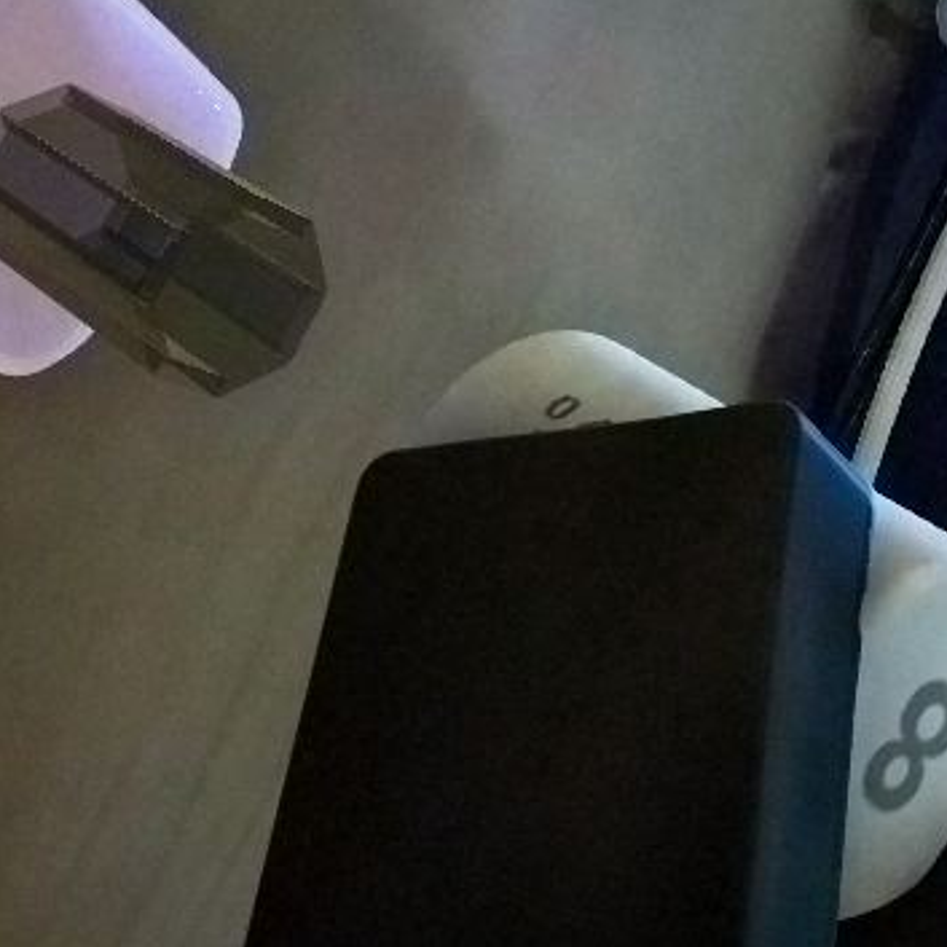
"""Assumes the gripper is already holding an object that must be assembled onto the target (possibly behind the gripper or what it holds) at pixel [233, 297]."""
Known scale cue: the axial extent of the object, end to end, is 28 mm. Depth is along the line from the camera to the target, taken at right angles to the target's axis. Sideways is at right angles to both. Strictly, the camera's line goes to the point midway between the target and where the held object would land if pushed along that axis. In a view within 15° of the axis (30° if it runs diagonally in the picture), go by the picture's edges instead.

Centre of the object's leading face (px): (526, 492)
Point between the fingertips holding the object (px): (749, 578)
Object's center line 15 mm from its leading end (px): (720, 619)
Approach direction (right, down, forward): [-0.68, -0.35, 0.64]
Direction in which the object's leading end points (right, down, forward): [-0.69, -0.33, 0.65]
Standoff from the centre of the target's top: 33.3 mm
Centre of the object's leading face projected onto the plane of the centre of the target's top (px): (200, 268)
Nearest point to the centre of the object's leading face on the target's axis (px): (559, 521)
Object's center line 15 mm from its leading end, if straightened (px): (719, 624)

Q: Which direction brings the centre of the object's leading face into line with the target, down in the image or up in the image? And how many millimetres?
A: 0.3 mm down

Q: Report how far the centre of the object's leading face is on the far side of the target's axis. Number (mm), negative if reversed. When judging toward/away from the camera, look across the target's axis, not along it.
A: -3.3

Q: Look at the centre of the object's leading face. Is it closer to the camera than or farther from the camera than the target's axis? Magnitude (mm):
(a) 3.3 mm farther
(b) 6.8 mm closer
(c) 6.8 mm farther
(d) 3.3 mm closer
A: d
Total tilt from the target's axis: 1 deg
